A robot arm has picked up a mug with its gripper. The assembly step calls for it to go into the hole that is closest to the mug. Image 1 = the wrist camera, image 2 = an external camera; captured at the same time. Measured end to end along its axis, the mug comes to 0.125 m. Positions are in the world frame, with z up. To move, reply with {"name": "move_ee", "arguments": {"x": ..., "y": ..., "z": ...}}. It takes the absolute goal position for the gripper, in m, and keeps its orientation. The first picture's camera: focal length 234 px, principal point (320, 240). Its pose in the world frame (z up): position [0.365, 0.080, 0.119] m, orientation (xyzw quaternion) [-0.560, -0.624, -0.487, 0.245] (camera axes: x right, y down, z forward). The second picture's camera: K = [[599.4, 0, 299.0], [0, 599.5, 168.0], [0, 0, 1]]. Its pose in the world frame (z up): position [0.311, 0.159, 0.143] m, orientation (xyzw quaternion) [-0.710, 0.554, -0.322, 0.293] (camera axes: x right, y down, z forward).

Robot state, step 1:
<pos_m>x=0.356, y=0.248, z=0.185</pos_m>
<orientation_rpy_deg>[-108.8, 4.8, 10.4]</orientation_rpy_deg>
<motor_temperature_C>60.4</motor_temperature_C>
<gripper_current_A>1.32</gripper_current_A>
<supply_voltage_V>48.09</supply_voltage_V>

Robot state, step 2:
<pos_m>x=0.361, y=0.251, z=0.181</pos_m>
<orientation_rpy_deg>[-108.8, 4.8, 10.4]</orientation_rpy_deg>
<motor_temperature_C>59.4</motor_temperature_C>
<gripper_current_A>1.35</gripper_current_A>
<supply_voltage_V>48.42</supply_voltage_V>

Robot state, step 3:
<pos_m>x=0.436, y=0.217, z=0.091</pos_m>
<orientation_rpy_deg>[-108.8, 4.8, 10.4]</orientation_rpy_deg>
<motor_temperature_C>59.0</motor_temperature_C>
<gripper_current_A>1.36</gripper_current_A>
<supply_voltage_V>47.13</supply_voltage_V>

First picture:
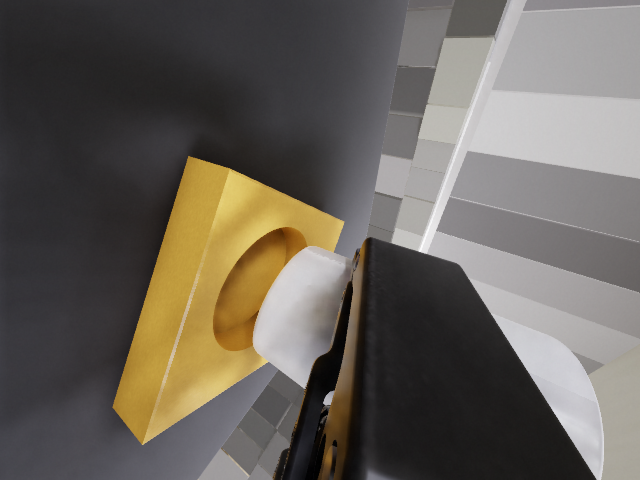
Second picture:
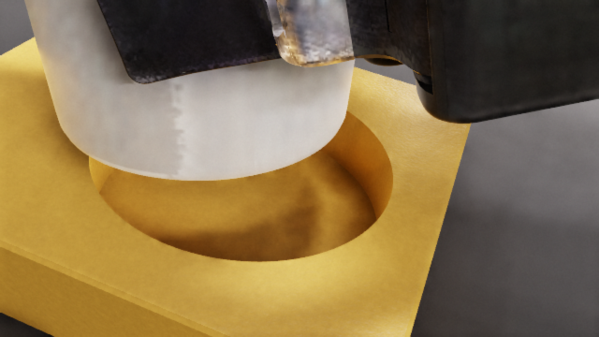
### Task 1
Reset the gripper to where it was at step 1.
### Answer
{"name": "move_ee", "arguments": {"x": 0.356, "y": 0.248, "z": 0.185}}
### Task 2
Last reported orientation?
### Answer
[-108.8, 4.8, 10.4]
